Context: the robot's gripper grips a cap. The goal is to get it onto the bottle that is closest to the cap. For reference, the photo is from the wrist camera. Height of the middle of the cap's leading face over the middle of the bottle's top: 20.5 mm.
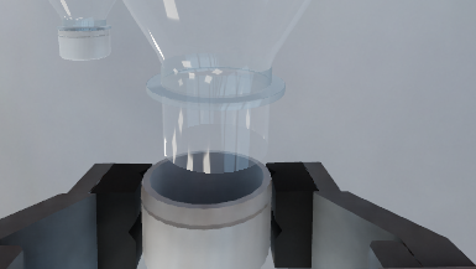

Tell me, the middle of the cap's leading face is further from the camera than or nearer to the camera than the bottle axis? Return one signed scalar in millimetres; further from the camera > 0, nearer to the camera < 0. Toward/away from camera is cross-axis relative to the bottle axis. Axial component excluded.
-3

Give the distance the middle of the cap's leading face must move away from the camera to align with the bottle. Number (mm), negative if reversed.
3

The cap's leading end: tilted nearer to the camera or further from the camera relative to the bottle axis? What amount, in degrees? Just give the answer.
further, 7 degrees

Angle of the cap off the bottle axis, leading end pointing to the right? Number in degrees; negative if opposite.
0

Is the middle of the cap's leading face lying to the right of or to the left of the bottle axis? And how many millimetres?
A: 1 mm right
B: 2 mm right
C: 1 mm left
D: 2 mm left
D

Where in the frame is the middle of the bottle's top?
x=216, y=88

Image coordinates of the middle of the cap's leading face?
x=207, y=173

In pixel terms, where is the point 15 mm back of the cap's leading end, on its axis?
x=207, y=234

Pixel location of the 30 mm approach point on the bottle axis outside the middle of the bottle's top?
x=215, y=200

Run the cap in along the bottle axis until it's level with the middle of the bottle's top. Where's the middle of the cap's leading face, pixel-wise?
x=208, y=92

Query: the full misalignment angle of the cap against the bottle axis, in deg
7 degrees
